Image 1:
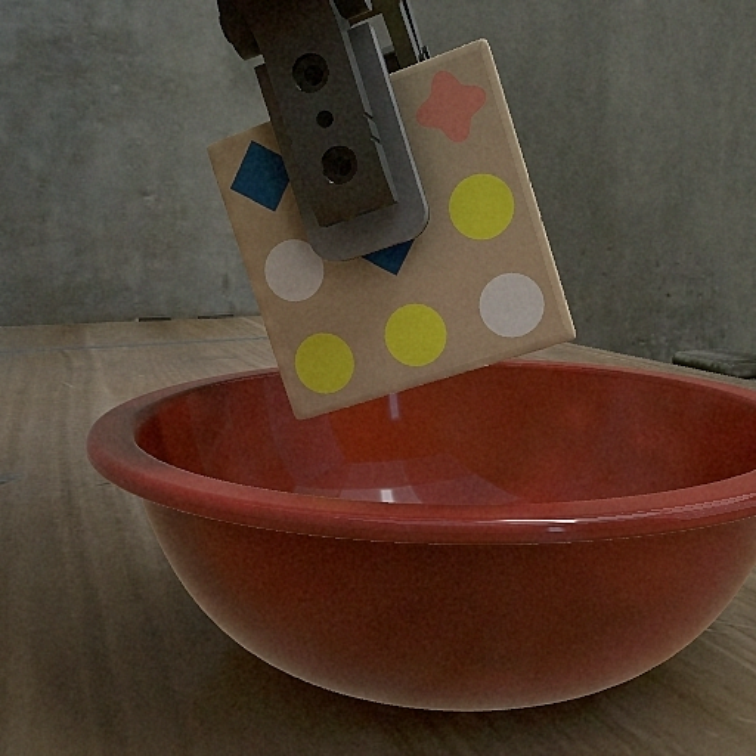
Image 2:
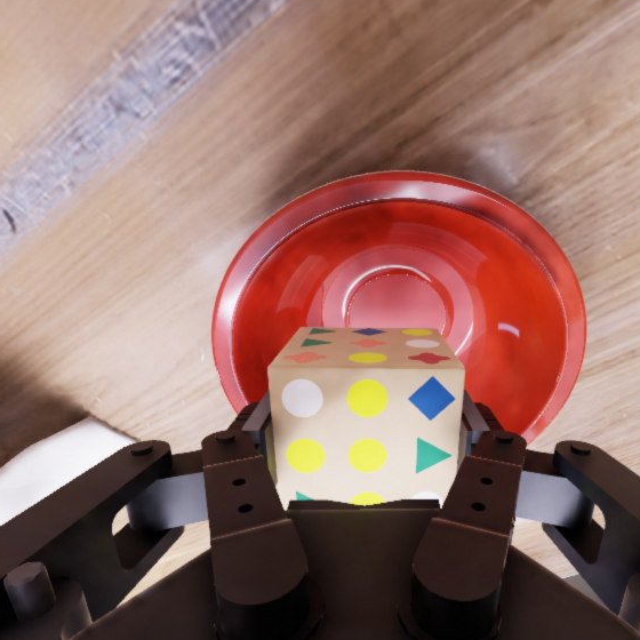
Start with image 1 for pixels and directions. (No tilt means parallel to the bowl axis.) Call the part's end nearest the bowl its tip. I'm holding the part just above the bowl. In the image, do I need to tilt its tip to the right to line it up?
No

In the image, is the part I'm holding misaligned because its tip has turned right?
Yes

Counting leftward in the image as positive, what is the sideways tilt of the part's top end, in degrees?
17°

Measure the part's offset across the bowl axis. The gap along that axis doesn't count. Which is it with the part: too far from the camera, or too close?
Too close to the camera, 13 mm.

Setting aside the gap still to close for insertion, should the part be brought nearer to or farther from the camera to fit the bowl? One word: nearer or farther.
farther

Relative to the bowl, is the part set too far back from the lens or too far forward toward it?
Too far forward toward the lens, 13 mm.

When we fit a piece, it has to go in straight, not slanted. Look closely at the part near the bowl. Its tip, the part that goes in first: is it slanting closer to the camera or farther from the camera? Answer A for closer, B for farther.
A

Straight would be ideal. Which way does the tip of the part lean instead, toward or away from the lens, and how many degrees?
Toward the lens, 3°

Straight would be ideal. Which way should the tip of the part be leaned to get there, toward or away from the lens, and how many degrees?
Away from the lens, 3°

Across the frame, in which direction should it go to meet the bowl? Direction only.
right

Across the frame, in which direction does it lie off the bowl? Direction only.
left
